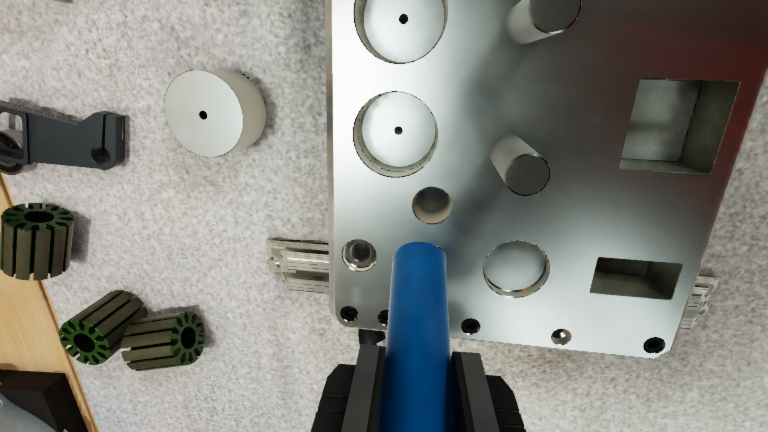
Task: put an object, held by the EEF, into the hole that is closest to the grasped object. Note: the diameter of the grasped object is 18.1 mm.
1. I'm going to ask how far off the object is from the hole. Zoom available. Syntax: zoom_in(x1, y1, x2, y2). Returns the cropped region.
zoom_in(260, 112, 580, 432)
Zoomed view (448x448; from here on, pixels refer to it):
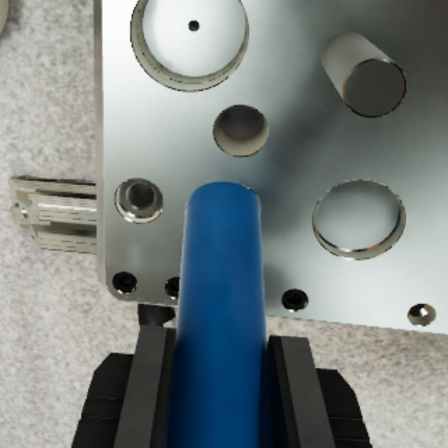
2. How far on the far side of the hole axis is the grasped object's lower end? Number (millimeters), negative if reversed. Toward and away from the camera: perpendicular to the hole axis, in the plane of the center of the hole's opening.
0
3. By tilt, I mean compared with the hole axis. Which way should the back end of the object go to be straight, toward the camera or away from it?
Toward the camera, by 21°.
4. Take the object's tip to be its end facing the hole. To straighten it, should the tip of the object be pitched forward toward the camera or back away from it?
The tip should be pitched back away from the camera.
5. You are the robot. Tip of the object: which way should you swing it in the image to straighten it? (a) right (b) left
a
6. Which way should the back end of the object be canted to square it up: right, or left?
It should be canted left.
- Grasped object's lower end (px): x=222, y=205
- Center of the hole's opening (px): x=240, y=131
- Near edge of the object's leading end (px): x=225, y=179
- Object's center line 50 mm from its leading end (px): x=220, y=410
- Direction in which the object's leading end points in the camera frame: [0.08, -0.66, 0.75]
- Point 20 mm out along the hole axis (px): x=239, y=151
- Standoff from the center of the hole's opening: 60 mm
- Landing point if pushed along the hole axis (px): x=231, y=130
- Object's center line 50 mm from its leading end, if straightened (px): x=207, y=339
